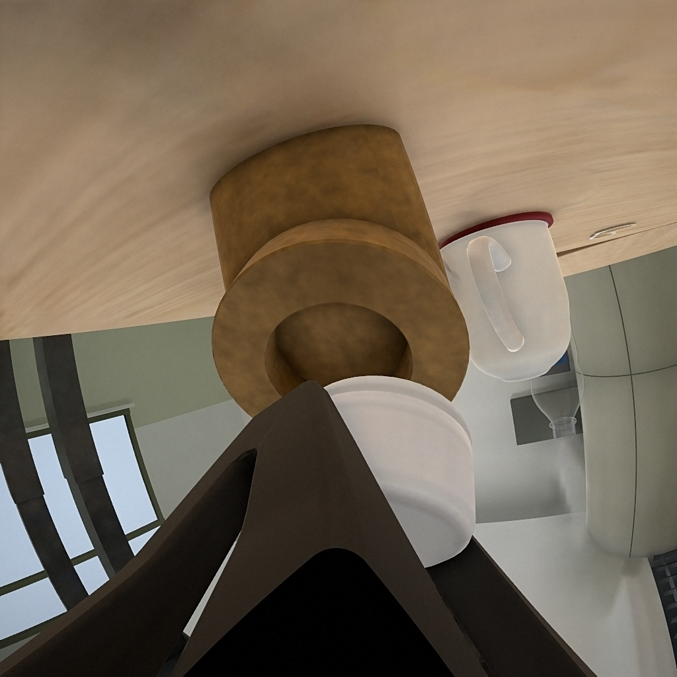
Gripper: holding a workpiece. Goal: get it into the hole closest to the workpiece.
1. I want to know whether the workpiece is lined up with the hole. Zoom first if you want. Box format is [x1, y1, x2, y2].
[160, 160, 530, 530]
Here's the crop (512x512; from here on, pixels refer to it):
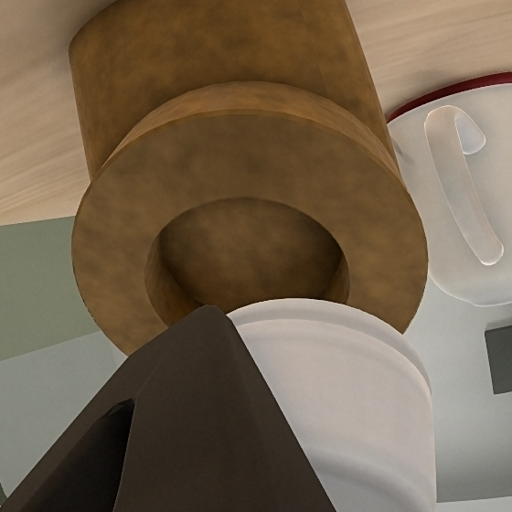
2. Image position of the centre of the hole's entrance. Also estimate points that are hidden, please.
[246, 288]
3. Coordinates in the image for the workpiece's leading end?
[309, 379]
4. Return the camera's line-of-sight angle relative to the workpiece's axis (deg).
50°
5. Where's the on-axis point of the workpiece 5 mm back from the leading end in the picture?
[304, 408]
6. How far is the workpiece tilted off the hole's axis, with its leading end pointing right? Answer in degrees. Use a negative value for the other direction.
+9
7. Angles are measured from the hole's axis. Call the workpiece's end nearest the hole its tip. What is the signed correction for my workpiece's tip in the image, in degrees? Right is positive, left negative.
-9°
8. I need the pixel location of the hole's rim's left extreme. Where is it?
[145, 285]
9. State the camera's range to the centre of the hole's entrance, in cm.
8.1 cm
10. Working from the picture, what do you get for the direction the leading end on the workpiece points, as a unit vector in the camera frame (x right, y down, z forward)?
[0.21, -0.55, 0.81]
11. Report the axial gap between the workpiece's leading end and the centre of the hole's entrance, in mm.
19.8 mm
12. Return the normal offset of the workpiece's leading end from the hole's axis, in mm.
9.8 mm
